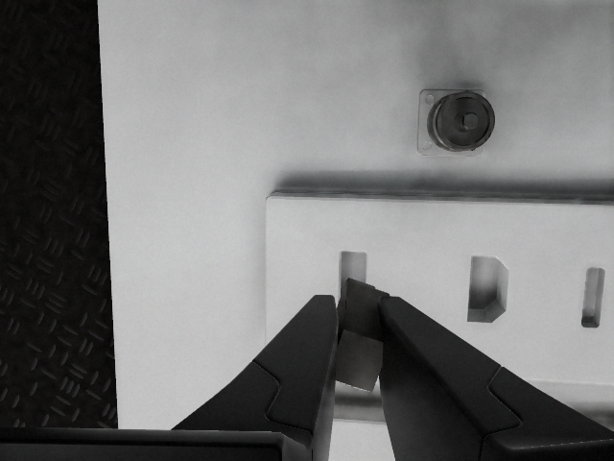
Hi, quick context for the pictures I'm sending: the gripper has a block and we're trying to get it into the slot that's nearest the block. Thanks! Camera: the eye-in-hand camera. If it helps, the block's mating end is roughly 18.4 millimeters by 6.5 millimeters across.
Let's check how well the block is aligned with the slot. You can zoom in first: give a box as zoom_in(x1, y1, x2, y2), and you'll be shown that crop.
zoom_in(260, 220, 460, 420)
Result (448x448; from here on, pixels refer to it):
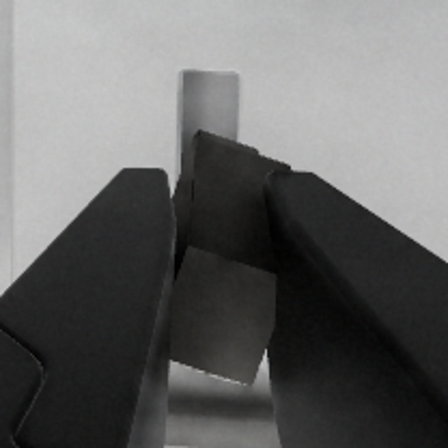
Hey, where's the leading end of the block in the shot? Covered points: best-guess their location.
(198, 222)
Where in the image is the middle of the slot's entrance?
(206, 146)
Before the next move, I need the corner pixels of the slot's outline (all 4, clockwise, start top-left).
(178, 69), (240, 71), (234, 223), (174, 220)
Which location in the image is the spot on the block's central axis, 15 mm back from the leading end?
(209, 272)
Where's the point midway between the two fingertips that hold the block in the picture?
(201, 226)
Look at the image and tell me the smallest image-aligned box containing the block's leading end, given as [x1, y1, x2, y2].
[139, 129, 258, 313]
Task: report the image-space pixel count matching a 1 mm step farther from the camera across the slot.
7.8
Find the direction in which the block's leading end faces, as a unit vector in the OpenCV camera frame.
[0.00, -0.14, 0.99]
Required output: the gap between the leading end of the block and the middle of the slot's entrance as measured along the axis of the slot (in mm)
28.5
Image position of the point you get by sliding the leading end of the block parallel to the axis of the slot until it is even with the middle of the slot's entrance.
(207, 147)
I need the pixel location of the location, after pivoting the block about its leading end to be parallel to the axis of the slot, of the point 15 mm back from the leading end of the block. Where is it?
(191, 276)
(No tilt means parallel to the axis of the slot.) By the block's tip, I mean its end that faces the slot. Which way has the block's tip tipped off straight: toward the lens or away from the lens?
Away from the lens, by 2°.
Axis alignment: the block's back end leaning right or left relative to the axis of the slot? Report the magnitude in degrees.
6° right
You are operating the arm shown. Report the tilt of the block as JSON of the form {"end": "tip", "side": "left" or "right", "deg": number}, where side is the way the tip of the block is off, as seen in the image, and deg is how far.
{"end": "tip", "side": "left", "deg": 6}
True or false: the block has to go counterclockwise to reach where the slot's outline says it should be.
True.
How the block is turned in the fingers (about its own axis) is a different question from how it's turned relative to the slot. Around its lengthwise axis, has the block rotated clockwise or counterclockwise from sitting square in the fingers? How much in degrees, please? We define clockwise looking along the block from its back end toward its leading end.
17° clockwise
